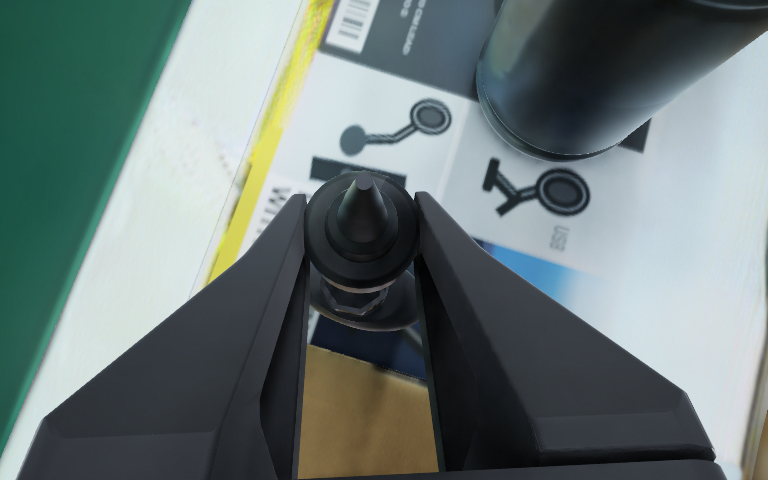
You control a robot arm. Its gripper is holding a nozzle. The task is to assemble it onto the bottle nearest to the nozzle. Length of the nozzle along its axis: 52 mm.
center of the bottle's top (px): (354, 278)
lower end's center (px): (361, 239)
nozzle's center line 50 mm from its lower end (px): (363, 185)
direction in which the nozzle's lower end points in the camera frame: [-0.05, 0.16, 0.99]
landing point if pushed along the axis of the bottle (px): (362, 257)
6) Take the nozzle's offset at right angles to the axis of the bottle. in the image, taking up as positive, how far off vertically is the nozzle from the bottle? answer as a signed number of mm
+6.5 mm
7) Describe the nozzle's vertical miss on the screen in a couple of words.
Too far up
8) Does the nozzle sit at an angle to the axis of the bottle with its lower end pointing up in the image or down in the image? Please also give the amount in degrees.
up, 1°
